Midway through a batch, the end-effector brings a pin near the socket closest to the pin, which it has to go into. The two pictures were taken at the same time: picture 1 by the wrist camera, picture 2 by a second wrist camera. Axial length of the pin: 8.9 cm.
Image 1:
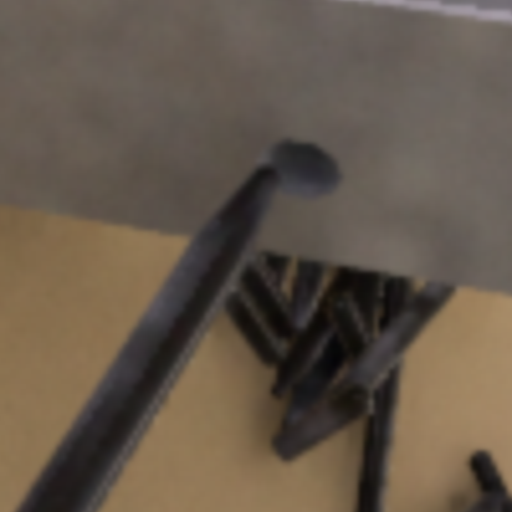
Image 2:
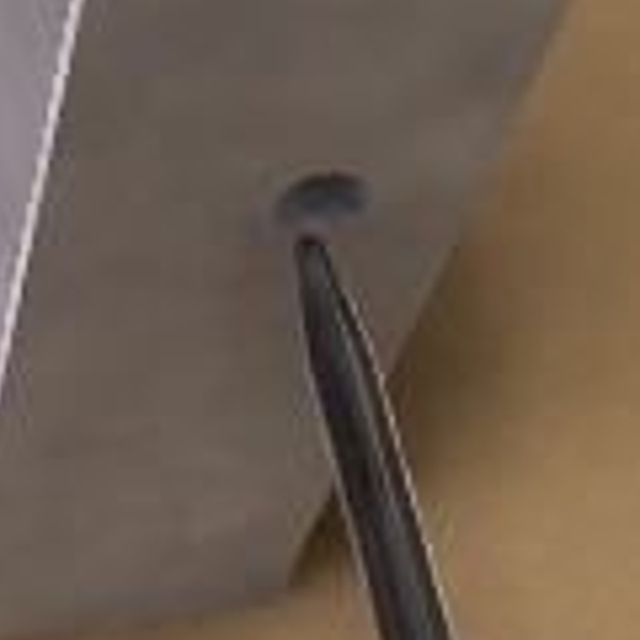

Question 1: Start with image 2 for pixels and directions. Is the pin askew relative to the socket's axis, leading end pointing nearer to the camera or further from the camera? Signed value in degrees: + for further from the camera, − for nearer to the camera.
-16.4
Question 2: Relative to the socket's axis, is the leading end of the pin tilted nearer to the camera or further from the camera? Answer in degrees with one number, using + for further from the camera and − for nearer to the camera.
-16.4
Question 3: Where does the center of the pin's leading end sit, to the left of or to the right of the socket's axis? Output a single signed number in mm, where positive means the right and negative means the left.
-1.8
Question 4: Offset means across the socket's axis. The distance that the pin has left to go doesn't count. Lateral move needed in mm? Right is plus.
1.8 mm
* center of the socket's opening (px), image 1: (299, 170)
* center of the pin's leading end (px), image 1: (272, 169)
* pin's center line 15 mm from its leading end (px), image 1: (178, 318)
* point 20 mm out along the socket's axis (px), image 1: (243, 380)
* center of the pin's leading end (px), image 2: (305, 236)
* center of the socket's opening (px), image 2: (323, 203)
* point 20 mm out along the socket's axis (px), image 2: (395, 450)
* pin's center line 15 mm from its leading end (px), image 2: (361, 440)
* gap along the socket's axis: 1.3 mm
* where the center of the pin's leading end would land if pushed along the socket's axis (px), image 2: (301, 221)
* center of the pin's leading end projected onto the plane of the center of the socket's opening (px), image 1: (275, 157)
